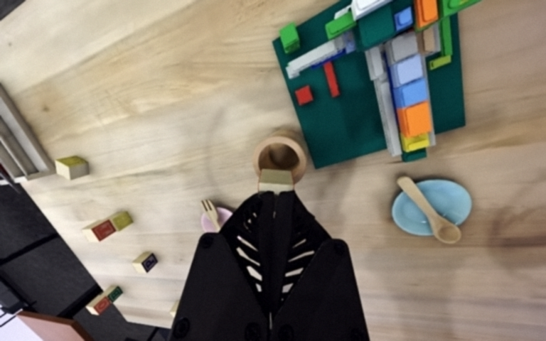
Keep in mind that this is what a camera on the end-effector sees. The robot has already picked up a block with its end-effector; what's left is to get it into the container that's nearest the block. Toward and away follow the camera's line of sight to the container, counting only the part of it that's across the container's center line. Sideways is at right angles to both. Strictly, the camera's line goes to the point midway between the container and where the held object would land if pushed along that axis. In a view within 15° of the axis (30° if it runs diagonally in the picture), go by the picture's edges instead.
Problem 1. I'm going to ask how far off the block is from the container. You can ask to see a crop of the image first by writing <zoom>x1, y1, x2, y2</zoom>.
<zoom>220, 130, 320, 230</zoom>
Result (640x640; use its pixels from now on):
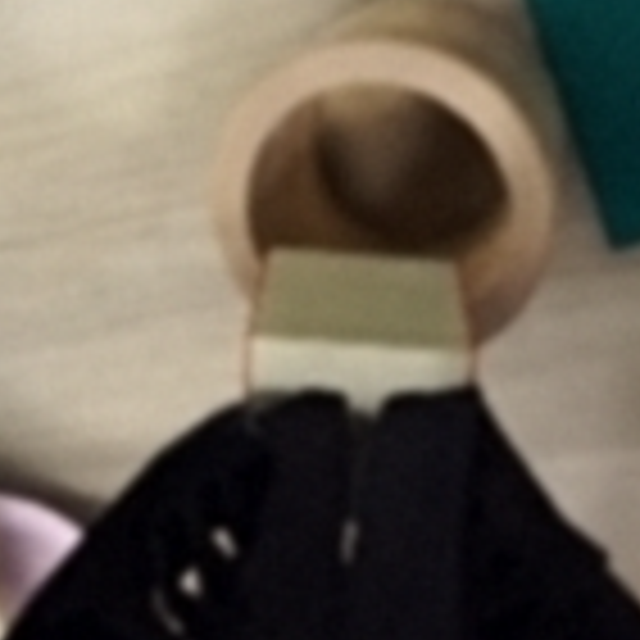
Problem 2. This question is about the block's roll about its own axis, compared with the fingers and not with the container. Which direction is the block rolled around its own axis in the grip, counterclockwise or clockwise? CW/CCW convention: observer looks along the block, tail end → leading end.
Clockwise
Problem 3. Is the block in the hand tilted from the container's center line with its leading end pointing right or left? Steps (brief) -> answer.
Leading end at [356, 336]
20 mm back along its center line: [354, 404]
If it were straight, that would be at [328, 395]
The difference has a component of 27.3 px right
At about 7.03 px/mm, that's 27.3 / 7.03 = 3.9 mm
Its tail end leans asin(3.9 / 20) = 11° that way, so its leading end points left
Final answer: Left
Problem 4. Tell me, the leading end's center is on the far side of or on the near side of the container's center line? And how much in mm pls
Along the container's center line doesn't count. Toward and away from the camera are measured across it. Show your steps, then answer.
Leading end at [356, 336], container at [375, 216]
Gap along the axis ≈ 12.2 mm
Pushed straight in, it lands at [370, 305]
Its miss has a component of 81.6 px to the far side
Scale that way ≈ 5.46 px/mm
Offset = 81.6 / 5.46 = 14.9 mm
Final answer: 14.9 mm to the far side
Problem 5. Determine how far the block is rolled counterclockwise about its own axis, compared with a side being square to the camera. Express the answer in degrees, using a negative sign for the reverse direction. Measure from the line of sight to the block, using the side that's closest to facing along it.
-3
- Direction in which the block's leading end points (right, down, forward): [0.03, -0.42, 0.91]
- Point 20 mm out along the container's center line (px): [350, 259]
